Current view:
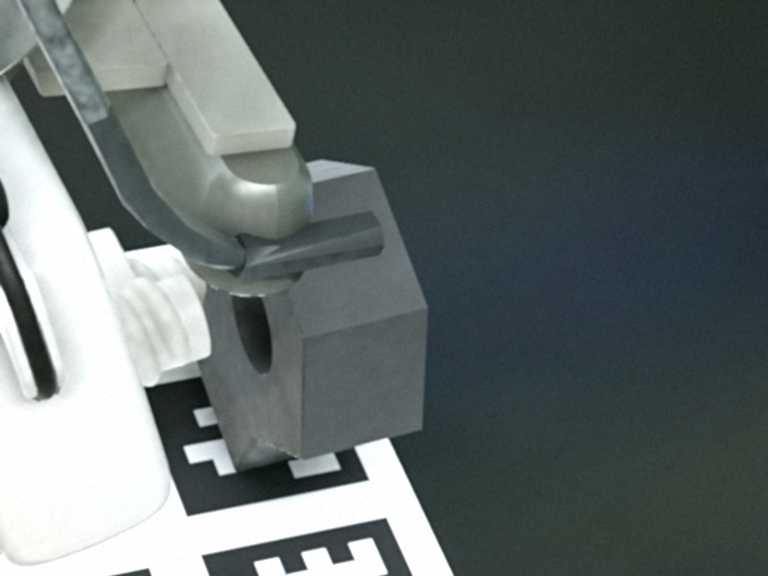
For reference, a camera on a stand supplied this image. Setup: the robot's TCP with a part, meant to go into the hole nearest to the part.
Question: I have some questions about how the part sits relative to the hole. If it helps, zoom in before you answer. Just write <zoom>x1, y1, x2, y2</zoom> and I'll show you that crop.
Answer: <zoom>50, 210, 290, 450</zoom>
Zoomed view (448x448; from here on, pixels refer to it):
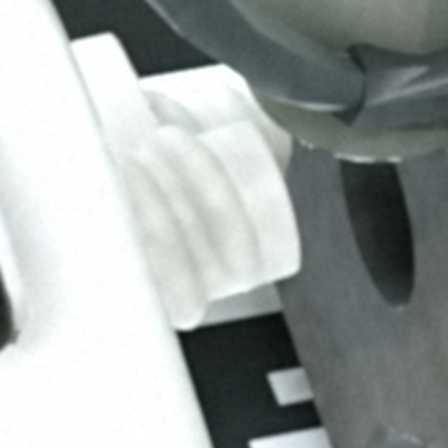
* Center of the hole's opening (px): [376, 208]
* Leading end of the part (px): [272, 196]
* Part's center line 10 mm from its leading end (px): [197, 220]
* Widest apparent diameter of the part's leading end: 160 px
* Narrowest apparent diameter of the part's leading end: 32 px
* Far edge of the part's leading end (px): [256, 199]
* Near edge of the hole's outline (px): [406, 201]
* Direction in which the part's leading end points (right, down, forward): [0.92, -0.30, 0.26]
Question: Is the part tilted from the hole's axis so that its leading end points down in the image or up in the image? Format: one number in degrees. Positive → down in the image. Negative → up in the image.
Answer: -4
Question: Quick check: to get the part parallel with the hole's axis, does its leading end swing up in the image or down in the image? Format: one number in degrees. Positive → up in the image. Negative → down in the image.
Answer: -4
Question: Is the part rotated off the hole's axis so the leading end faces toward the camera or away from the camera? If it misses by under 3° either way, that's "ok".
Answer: Toward
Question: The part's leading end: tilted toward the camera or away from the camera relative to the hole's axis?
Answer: Toward
